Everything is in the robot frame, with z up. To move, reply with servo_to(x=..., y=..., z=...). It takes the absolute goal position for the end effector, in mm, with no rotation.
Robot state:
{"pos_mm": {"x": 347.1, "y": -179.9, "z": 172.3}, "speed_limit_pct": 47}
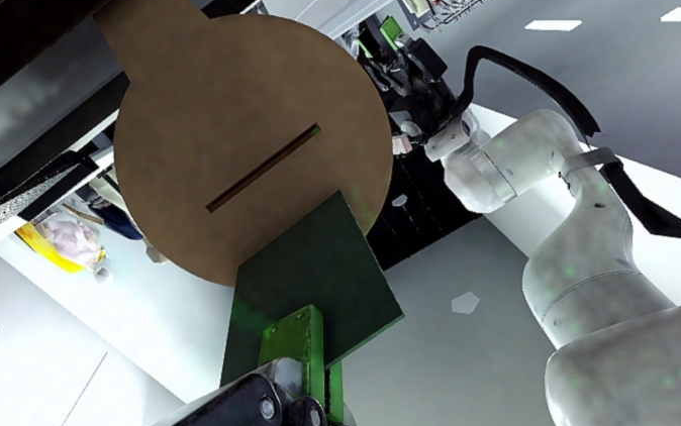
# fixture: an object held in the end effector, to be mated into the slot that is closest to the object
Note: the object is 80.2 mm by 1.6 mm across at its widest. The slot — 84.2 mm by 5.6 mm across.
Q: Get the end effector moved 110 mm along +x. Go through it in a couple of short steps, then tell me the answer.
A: Now at {"x": 347.1, "y": -179.9, "z": 172.3}
Move by {"x": 110.0, "y": 0.0, "z": 0.0}
x: 347.1 + 110.0 = 457.1
y: -179.9 + 0.0 = -179.9
z: 172.3 + 0.0 = 172.3
Answer: servo_to(x=457.1, y=-179.9, z=172.3)
